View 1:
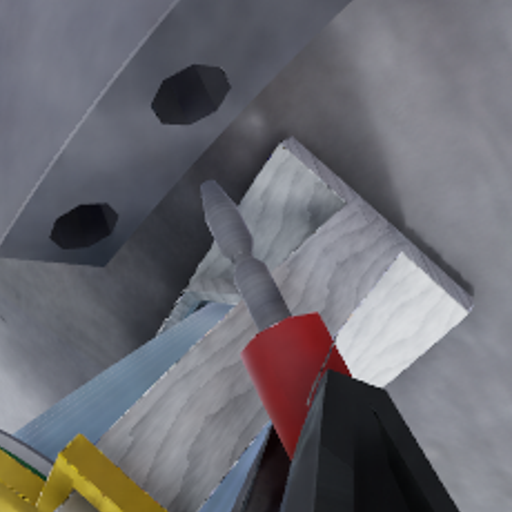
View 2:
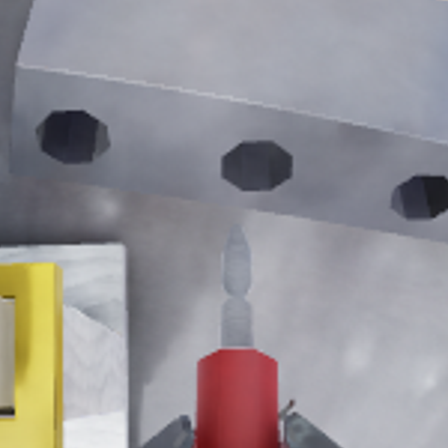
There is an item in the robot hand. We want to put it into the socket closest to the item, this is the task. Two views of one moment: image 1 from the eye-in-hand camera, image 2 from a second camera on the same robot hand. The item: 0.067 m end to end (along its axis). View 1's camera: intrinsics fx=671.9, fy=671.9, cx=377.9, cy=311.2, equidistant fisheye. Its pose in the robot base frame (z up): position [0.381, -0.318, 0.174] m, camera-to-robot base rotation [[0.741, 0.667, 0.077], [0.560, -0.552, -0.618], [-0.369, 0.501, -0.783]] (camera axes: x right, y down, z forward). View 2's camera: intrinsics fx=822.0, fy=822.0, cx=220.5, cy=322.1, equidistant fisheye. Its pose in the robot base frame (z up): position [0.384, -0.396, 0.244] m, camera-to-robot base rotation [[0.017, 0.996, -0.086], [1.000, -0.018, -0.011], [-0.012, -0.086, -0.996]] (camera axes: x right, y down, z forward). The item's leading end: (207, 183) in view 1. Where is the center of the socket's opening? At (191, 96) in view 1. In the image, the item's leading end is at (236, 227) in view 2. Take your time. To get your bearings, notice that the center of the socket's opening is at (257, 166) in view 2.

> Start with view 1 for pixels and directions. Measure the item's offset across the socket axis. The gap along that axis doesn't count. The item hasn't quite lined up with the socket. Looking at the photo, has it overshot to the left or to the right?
It has overshot to the left.

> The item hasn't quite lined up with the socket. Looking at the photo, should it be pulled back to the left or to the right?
It should be pulled back to the right.

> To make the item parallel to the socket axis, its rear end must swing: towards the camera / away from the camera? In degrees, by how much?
towards, 1.0°

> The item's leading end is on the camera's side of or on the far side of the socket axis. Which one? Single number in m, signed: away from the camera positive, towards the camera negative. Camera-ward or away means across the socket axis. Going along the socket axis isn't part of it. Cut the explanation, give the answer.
0.0025

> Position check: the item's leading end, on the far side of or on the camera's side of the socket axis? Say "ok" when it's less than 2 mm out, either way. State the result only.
far side
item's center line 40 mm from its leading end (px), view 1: (303, 379)
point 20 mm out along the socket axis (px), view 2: (260, 238)
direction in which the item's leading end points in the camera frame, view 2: [0.01, -0.84, 0.55]
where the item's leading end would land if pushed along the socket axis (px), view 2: (234, 162)
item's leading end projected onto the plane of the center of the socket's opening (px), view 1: (174, 113)
